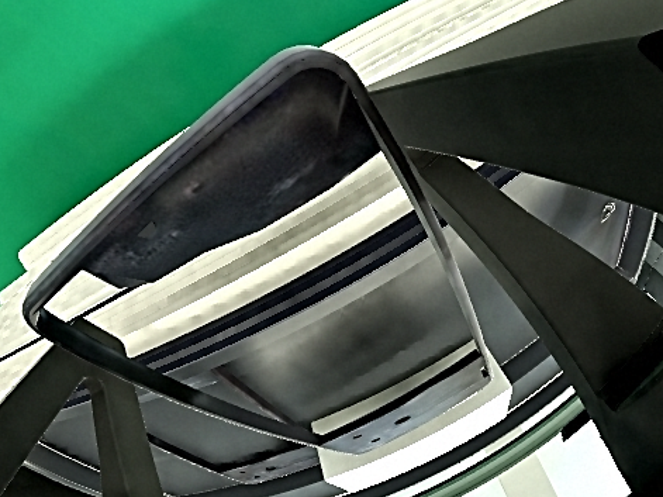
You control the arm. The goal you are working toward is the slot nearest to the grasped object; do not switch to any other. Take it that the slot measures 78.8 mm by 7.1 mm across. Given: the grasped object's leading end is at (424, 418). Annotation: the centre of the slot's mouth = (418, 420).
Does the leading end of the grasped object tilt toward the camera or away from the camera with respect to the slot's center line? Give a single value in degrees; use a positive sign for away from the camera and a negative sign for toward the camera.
4

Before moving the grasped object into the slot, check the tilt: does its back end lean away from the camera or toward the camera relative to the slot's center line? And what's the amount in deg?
4° toward

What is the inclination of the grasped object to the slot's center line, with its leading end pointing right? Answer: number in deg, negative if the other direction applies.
9

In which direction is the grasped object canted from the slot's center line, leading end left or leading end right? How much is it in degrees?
9° right

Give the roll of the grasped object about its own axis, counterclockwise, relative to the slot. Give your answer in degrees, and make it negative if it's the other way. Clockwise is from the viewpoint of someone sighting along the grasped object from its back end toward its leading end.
-1

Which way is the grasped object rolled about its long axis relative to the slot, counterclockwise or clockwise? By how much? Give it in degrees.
1° clockwise

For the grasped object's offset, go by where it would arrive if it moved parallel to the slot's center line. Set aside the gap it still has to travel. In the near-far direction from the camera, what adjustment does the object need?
Move it farther from the camera.

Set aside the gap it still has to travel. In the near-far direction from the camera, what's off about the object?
It's too near the camera.
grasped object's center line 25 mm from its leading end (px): (411, 410)
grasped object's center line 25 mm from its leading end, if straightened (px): (417, 402)
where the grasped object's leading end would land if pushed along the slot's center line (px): (428, 429)
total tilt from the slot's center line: 10°
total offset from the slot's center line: 8.6 mm
